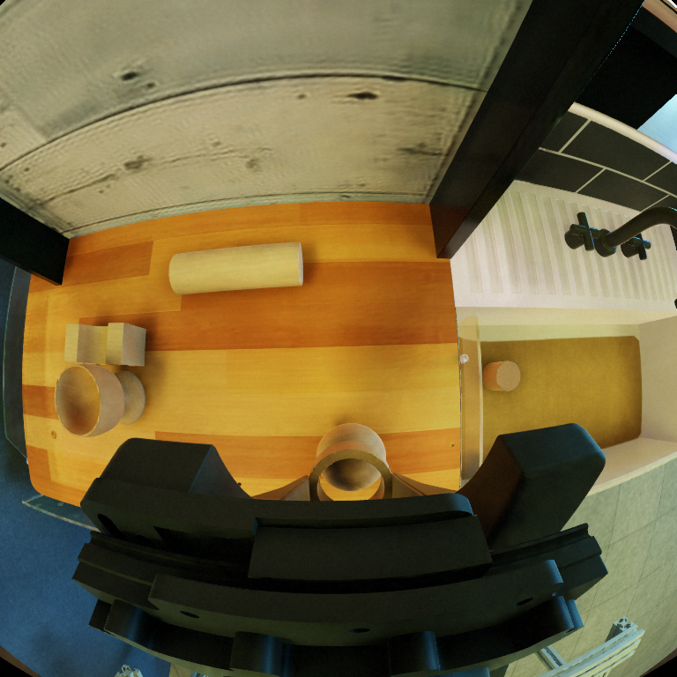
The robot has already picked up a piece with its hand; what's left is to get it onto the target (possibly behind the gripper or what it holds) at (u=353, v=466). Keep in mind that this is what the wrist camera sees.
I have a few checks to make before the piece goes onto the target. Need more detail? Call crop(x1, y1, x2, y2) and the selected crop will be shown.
crop(270, 400, 400, 530)
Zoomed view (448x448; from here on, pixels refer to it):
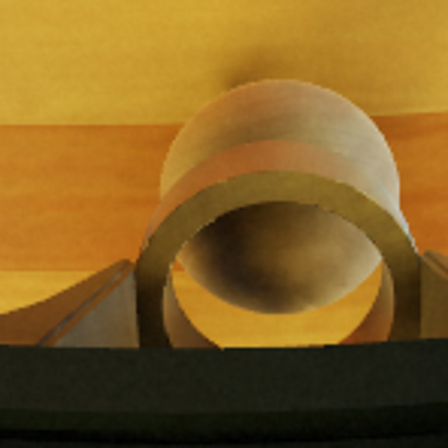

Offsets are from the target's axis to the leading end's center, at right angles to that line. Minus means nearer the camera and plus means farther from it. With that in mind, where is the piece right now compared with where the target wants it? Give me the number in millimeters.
+5 mm

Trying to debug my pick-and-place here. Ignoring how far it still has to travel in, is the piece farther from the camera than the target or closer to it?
Farther

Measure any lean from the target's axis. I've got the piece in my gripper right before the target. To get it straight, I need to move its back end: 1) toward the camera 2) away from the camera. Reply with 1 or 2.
1
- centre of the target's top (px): (286, 228)
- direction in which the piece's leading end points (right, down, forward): [0.02, 0.04, 1.00]
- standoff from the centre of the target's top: 0.3 cm
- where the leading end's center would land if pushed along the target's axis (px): (275, 261)
